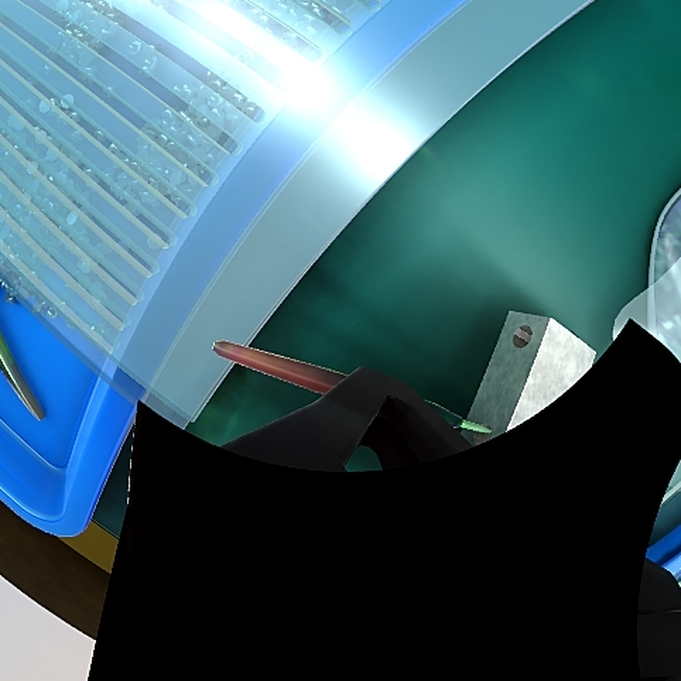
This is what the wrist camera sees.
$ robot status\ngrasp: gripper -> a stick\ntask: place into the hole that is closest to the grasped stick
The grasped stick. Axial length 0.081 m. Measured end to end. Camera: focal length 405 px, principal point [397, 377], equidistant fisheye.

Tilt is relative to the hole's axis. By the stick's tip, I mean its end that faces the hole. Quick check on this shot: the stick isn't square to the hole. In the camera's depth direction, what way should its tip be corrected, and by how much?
Away from the camera, 3°

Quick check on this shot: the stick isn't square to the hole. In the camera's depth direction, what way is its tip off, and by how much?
Toward the camera, 3°

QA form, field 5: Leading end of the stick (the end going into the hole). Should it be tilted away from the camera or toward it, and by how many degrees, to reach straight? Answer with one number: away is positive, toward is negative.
3°

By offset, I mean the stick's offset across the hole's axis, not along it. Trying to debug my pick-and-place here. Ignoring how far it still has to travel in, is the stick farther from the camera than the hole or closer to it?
Closer

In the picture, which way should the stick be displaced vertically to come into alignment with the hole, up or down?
Down
